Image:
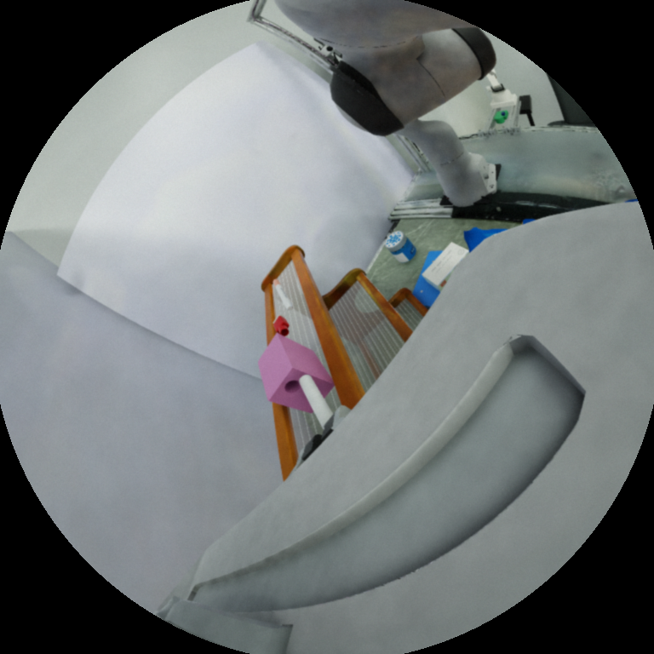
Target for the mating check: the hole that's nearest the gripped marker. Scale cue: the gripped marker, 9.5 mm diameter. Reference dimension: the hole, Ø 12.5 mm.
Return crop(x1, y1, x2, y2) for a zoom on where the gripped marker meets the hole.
crop(270, 320, 370, 420)
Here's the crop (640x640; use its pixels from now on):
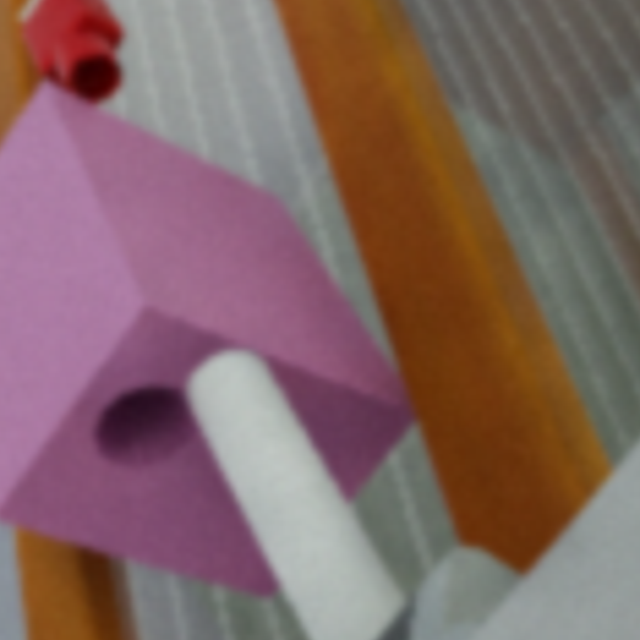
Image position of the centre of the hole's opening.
(146, 427)
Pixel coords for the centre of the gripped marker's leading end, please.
(227, 385)
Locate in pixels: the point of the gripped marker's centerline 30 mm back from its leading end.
(327, 568)
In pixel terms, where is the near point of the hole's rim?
(128, 391)
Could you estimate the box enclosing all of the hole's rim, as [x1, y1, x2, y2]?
[94, 386, 196, 467]
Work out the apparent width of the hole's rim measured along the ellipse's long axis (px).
105 px
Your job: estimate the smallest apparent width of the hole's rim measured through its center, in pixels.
77 px
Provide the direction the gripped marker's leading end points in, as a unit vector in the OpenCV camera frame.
[-0.39, -0.42, 0.82]
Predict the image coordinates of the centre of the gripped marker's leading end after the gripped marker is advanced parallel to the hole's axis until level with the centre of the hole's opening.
(209, 350)
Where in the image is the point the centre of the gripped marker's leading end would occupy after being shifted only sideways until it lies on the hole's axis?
(162, 464)
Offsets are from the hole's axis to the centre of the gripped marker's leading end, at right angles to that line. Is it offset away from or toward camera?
Toward
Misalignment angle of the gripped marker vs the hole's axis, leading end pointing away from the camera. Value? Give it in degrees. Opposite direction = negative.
0.0
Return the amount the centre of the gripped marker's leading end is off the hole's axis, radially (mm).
12.7 mm
